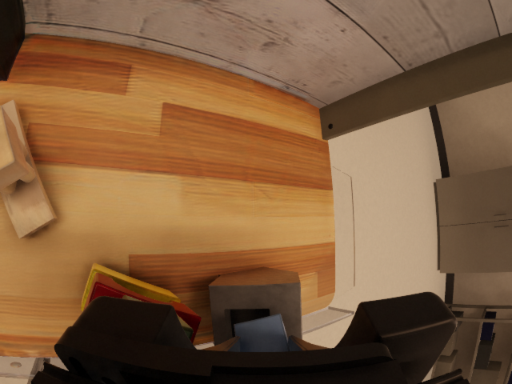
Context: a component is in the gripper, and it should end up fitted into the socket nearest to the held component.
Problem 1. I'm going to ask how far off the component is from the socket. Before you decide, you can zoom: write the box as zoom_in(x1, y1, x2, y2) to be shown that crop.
zoom_in(190, 234, 340, 384)
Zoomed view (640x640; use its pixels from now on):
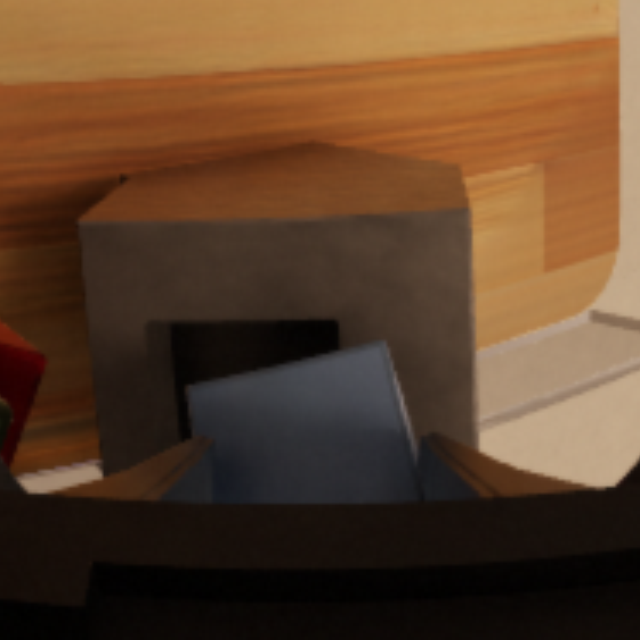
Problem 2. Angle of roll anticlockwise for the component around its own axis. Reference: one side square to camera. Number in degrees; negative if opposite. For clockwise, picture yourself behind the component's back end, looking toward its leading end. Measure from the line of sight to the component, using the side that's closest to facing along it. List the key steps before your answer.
Across its leading end, its midline runs from (213, 465) to (409, 420)
Square to the camera, that would run from (209, 437) to (412, 449)
So it's rolled about 19° anticlockwise
=> 19
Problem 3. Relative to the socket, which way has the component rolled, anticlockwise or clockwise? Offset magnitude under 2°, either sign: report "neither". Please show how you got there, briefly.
Across its leading end, its midline runs from (213, 465) to (409, 420)
Matched to the socket, that would run from (209, 447) to (412, 439)
So it's rolled about 12° anticlockwise
=> Anticlockwise
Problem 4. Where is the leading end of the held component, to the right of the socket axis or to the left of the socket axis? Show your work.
Leading end at (310, 444), socket at (246, 405)
Gap along the axis ≈ 13.2 mm
Pushed straight in, it lands at (318, 410)
Its miss has a component of 70.2 px to the right
Scale that way ≈ 6.37 px/mm
Offset = 70.2 / 6.37 = 11.0 mm
=> Right
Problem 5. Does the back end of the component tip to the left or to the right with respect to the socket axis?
Right
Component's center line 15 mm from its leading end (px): (307, 491)
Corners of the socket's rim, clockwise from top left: (144, 321), (338, 318), (347, 484), (160, 483)
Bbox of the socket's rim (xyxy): [144, 318, 347, 484]
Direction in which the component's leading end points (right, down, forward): [0.05, 0.11, 0.99]
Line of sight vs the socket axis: 25°
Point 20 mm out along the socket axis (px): (226, 458)
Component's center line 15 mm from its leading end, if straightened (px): (301, 490)
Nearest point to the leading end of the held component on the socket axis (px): (233, 439)
